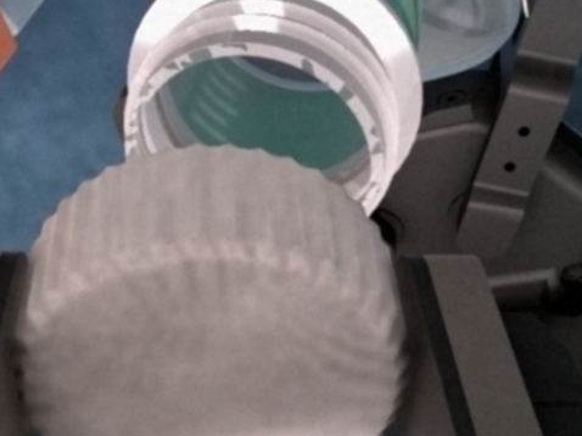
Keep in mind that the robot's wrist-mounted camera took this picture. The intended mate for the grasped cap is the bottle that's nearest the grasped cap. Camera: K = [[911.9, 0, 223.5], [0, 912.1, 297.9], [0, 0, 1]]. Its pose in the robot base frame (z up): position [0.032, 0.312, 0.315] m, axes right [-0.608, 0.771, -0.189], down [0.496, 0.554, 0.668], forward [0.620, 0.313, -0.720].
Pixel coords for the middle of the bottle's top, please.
(251, 165)
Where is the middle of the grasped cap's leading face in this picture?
(210, 294)
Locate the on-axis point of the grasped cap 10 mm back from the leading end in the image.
(210, 366)
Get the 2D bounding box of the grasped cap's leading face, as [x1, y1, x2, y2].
[27, 140, 392, 411]
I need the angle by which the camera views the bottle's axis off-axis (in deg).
36
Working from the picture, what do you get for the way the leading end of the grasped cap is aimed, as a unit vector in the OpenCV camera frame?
[-0.01, -0.68, 0.73]
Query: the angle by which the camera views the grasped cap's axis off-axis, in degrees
43
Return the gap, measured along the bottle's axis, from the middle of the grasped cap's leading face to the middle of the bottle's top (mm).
19.8
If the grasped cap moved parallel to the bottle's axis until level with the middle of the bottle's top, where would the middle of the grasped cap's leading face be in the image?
(244, 182)
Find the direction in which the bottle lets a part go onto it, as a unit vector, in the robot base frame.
[0.00, 0.00, -1.00]
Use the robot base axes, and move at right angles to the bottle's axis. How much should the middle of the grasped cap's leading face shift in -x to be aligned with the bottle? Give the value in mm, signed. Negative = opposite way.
2.5
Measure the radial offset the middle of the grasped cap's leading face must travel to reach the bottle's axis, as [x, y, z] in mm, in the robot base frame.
[-2.5, -0.9, 0.0]
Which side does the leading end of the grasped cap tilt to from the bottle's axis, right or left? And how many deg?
11° left
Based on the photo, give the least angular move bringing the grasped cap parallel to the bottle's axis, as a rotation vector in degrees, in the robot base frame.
[9, 7, 0]
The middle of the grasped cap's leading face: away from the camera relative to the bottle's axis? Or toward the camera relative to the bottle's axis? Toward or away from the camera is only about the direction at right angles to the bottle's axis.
away
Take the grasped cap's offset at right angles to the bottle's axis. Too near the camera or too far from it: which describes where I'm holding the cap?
Too far from it.
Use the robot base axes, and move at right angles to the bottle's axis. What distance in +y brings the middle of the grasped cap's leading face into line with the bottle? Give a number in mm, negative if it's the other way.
-0.9
